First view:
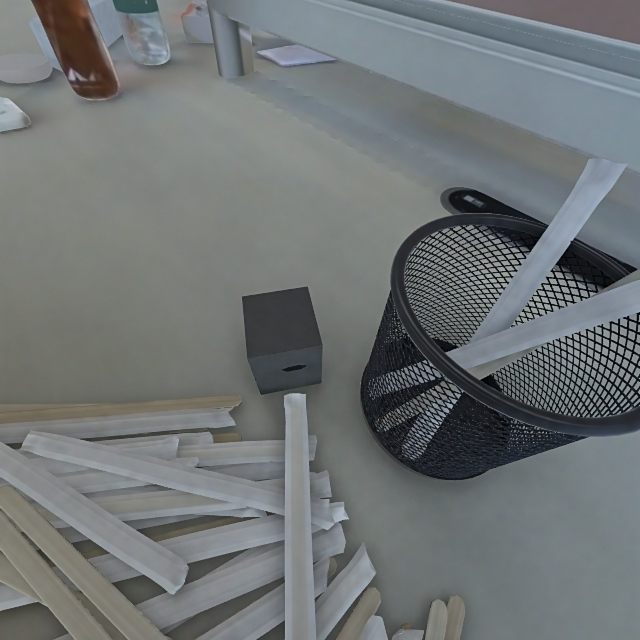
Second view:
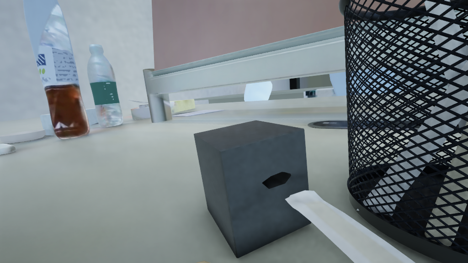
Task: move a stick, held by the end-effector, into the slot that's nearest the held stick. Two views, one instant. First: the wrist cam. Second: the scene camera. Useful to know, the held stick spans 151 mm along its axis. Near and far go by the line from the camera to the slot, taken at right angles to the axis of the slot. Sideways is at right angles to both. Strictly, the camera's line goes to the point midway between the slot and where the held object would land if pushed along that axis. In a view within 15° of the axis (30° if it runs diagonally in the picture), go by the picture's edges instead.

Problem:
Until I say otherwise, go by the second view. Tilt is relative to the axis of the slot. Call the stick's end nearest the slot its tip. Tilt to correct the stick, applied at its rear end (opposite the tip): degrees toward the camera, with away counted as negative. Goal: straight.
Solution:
-6°
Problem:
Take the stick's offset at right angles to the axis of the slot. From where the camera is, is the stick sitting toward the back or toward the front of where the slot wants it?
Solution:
front
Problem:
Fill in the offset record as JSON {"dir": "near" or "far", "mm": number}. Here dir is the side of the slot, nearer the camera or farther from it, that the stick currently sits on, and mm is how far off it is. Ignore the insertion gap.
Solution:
{"dir": "near", "mm": 1.6}
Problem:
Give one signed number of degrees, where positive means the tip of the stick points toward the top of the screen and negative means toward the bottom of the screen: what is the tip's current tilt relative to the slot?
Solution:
6
